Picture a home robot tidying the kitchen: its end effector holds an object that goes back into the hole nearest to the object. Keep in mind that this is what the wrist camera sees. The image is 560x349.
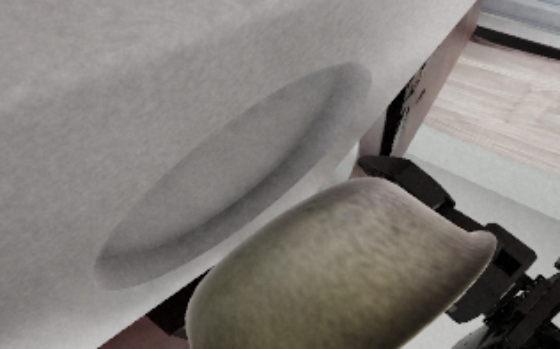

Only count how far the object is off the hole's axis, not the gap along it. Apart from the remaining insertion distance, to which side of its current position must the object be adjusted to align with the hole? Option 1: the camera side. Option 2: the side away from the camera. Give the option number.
1

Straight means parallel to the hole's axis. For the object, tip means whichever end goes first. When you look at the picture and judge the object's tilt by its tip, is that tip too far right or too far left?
The tip is too far right.

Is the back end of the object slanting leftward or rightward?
It slants leftward.
